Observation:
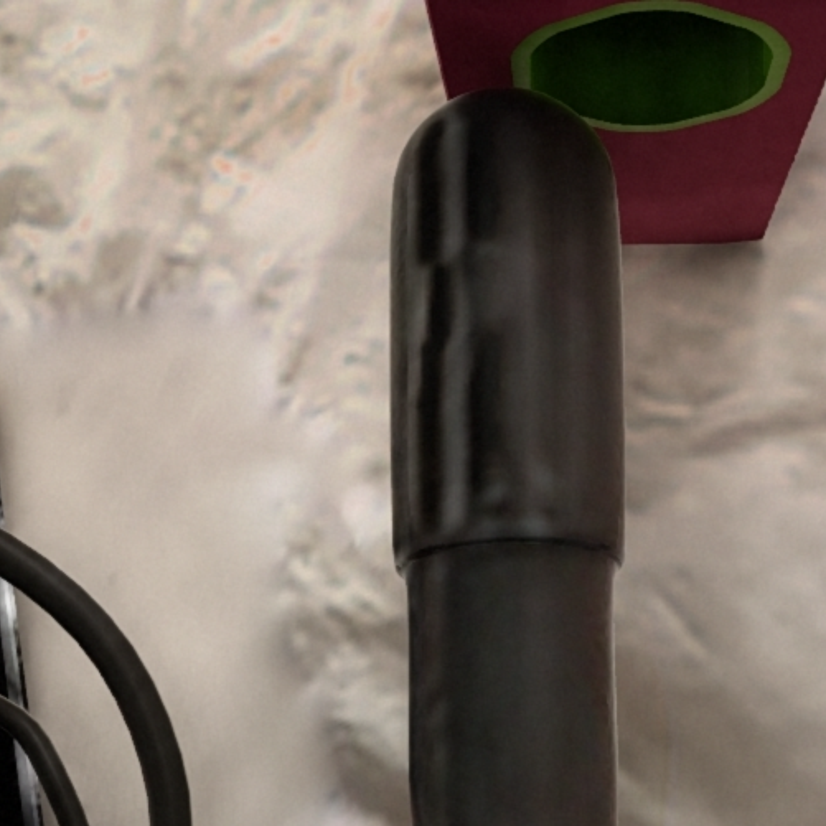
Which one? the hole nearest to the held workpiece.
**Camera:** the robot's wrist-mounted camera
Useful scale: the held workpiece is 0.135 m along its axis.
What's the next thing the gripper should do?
Tilt the held workpiece's back end 9 degrees further from the camera, pivoting on its leading end. Shift the held workpiece 13.2 mm to the right and 0.8 mm further from the camera. Then slide it straight in.
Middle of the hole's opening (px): (649, 73)
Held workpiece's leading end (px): (503, 117)
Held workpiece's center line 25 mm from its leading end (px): (511, 377)
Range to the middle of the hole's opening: 13.2 cm
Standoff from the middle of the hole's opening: 4.3 mm
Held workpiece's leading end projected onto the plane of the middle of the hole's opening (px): (503, 70)
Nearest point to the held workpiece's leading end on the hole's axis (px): (649, 119)
